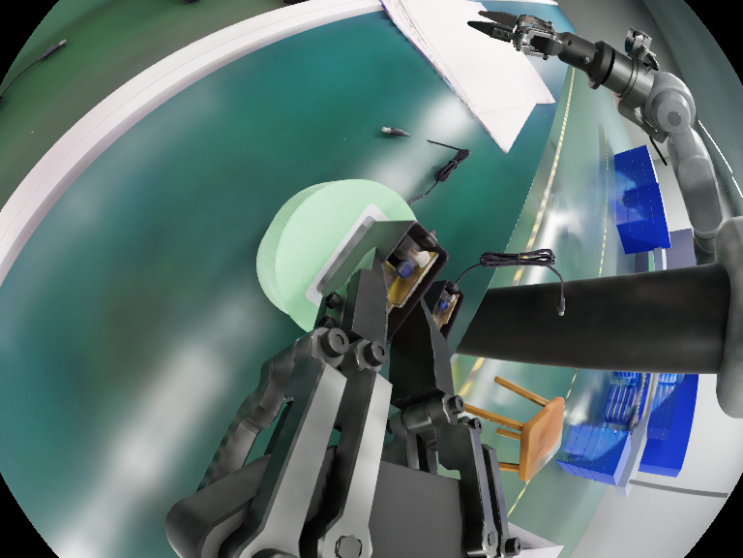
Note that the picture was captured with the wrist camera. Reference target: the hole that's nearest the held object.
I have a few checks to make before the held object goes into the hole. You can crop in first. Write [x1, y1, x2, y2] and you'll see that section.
[280, 160, 470, 350]
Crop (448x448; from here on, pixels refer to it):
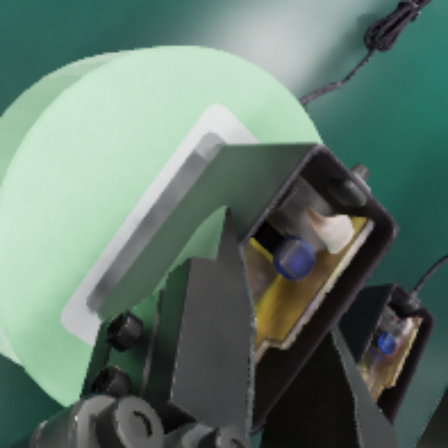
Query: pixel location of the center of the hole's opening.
[187, 247]
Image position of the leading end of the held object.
[201, 260]
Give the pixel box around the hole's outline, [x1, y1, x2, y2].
[81, 126, 280, 364]
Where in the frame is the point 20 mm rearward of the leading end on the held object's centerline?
[238, 274]
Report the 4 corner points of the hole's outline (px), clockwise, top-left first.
[209, 126], [280, 196], [165, 364], [81, 306]
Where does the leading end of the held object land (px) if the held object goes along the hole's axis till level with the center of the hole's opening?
[181, 251]
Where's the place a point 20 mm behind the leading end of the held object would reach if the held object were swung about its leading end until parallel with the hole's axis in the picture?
[250, 282]
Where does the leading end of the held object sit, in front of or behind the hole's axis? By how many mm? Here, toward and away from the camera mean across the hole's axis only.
0.9 mm in front
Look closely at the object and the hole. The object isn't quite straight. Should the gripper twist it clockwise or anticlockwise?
anticlockwise
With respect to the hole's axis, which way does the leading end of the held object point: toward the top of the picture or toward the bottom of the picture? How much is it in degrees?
1° down
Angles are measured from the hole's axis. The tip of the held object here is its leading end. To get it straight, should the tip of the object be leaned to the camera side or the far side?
Lean it 9° to the camera side.
